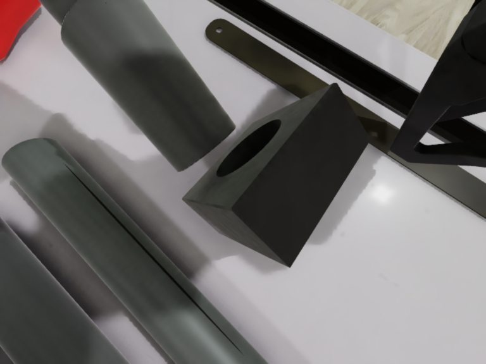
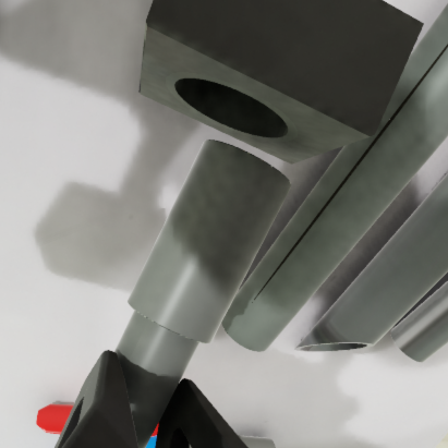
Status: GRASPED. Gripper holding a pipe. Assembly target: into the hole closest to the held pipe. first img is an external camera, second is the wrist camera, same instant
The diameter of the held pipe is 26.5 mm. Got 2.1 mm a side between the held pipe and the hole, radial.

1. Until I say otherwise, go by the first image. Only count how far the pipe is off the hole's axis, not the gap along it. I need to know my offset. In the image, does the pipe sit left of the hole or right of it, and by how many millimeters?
Left of it, 11.2 mm
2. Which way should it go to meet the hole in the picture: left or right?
Right
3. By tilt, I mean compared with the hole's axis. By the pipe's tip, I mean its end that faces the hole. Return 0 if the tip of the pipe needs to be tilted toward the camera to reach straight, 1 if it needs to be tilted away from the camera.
1
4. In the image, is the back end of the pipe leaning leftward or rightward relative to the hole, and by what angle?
Rightward, 4°
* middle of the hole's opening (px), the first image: (246, 147)
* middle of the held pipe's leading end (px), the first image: (207, 149)
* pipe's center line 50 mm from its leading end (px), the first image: (98, 15)
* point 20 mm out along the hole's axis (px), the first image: (209, 103)
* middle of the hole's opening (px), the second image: (231, 110)
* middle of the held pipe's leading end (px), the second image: (247, 164)
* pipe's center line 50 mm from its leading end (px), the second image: (166, 327)
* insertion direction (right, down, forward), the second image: [0.37, -0.91, -0.16]
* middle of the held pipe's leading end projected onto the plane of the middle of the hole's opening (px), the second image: (261, 130)
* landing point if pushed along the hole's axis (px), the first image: (224, 167)
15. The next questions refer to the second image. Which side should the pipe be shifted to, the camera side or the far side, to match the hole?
The camera side, 6.4 mm.
